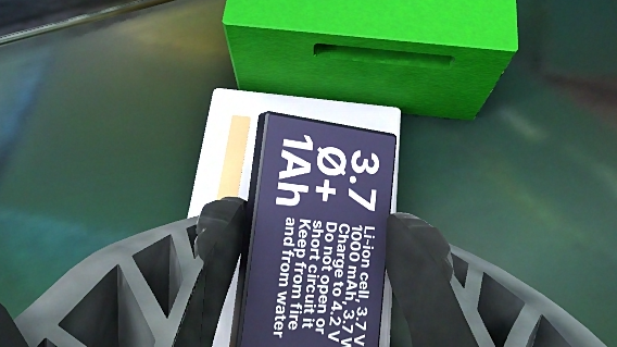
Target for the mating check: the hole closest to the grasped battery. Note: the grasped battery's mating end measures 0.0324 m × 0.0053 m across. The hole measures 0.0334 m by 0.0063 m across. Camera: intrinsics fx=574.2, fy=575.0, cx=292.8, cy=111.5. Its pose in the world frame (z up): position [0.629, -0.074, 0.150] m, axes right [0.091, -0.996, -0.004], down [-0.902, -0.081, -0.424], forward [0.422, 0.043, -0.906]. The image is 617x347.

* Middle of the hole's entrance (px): (382, 56)
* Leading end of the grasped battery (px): (330, 123)
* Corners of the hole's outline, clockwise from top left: (313, 42), (456, 56), (450, 69), (313, 56)
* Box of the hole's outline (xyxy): [313, 42, 456, 69]
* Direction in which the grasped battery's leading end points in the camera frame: [0.11, -0.98, 0.16]
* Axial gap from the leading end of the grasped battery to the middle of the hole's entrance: 20.6 mm
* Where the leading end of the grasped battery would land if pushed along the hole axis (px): (339, 43)
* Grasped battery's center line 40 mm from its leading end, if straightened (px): (309, 313)
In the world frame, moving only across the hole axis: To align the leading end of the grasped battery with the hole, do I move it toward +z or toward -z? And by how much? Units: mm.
-z, 3.6 mm
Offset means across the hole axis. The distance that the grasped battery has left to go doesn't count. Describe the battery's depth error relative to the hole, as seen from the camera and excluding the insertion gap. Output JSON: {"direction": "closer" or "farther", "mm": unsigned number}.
{"direction": "closer", "mm": 4.2}
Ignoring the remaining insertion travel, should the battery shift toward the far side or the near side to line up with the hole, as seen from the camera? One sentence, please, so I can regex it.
It should shift toward the far side.
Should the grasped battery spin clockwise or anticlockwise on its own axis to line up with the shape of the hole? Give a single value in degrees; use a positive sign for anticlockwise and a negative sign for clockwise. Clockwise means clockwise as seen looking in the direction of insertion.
26
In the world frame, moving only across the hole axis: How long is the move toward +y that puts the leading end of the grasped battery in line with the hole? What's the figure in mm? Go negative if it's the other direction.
-10.7
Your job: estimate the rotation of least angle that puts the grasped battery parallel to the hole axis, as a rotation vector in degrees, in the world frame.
[1, 15, 0]
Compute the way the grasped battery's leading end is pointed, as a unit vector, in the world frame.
[0.96, -0.03, 0.27]
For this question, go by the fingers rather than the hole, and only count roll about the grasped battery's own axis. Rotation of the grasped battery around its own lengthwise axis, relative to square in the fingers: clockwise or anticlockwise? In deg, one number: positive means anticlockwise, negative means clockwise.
-23
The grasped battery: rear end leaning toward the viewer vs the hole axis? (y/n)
No
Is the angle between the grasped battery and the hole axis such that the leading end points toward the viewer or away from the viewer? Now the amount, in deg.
Toward, 15°
